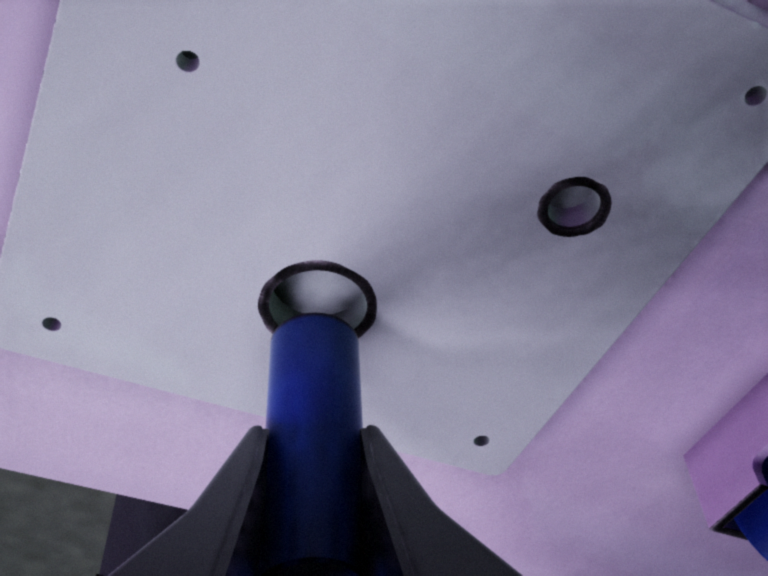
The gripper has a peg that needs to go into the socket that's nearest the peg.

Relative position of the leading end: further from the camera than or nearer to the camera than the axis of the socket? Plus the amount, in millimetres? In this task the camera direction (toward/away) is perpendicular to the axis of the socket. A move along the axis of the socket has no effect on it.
2.9 mm further
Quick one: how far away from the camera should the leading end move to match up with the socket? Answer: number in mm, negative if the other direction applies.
-2.9
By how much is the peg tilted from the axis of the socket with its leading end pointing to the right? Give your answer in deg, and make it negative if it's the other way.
-1
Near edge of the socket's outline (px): x=319, y=270
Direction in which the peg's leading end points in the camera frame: [-0.05, -0.65, 0.76]
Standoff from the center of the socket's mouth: 6.3 mm
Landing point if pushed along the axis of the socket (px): x=315, y=319
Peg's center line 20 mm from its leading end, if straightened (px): x=312, y=428
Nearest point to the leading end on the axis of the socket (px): x=317, y=331
